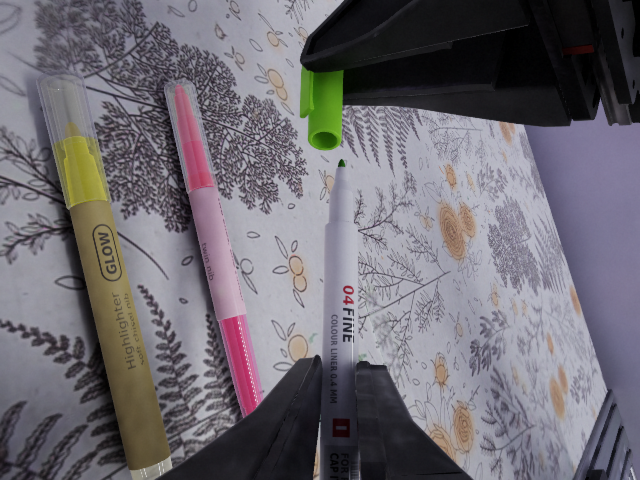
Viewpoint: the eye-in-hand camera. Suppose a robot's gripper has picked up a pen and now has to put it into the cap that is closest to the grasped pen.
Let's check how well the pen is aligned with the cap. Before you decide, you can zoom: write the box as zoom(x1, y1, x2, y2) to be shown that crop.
zoom(280, 70, 440, 230)
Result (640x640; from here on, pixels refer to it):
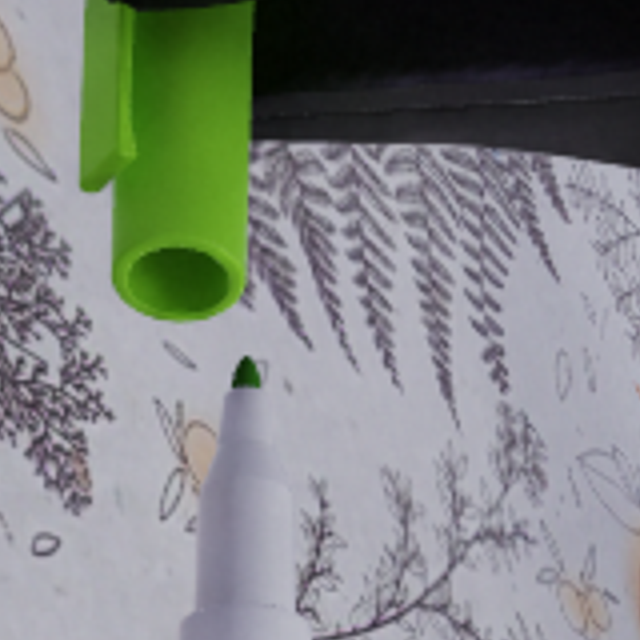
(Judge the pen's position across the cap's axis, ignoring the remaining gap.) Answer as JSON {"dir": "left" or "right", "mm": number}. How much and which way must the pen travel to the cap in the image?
{"dir": "left", "mm": 5.8}
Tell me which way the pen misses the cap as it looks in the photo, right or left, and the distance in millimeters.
Right, 5.8 millimeters
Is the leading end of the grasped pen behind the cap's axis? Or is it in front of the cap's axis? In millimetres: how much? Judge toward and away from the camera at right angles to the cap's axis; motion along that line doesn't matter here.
Behind, 0.1 mm
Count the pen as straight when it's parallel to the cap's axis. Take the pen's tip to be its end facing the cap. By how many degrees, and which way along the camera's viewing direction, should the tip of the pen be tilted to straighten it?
7° away from the camera
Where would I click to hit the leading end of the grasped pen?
(246, 356)
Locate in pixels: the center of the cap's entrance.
(177, 281)
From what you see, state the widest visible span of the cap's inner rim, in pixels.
102 px
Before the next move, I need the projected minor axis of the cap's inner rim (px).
64 px
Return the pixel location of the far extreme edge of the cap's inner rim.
(177, 312)
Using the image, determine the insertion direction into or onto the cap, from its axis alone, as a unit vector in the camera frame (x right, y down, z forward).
[0.03, -0.88, 0.47]
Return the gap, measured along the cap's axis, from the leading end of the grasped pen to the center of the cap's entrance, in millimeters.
7.4 mm
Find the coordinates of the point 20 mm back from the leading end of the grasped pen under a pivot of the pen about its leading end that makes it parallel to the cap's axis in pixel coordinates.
(242, 570)
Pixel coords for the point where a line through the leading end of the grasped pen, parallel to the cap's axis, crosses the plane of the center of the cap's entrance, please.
(248, 283)
